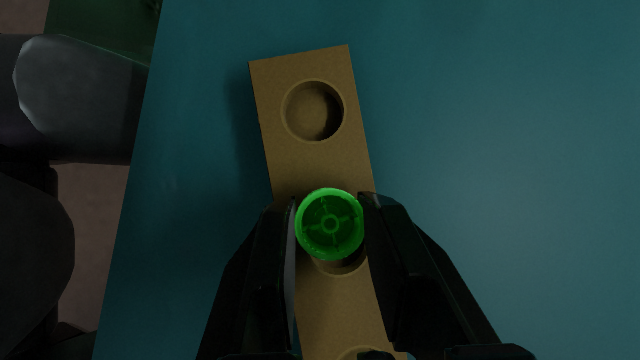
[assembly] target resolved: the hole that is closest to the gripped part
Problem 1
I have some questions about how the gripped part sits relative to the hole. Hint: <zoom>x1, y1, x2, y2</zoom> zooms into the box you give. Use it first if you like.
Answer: <zoom>240, 130, 420, 310</zoom>
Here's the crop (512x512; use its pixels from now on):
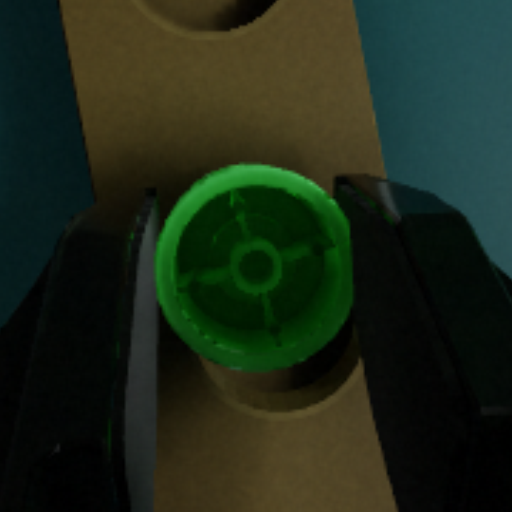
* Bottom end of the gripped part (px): (250, 252)
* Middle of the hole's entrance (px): (280, 324)
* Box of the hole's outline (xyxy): [193, 237, 366, 412]
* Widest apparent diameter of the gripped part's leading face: 178 px
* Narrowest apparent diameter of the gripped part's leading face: 175 px
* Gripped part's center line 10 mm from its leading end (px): (254, 262)
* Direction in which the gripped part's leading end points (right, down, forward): [-0.03, 0.01, 1.00]
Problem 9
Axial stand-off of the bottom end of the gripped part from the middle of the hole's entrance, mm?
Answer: Hard to tell from nearly end-on: about 0 to 11 mm. A look from the side would settle it.
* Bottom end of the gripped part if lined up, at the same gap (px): (283, 332)
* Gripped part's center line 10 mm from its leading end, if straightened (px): (253, 262)
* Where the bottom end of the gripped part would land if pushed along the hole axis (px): (248, 248)
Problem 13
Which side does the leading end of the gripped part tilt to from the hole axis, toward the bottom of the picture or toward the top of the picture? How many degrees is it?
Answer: Up, 0.3°
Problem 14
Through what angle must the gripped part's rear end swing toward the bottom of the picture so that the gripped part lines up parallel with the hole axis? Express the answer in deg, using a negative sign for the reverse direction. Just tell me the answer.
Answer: -0.3
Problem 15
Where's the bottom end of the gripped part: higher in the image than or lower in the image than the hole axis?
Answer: Higher
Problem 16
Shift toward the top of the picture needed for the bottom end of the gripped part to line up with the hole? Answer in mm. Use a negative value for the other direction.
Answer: -12
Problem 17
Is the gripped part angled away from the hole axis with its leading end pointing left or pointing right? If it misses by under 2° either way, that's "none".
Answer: none
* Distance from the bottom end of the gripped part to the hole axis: 13 mm
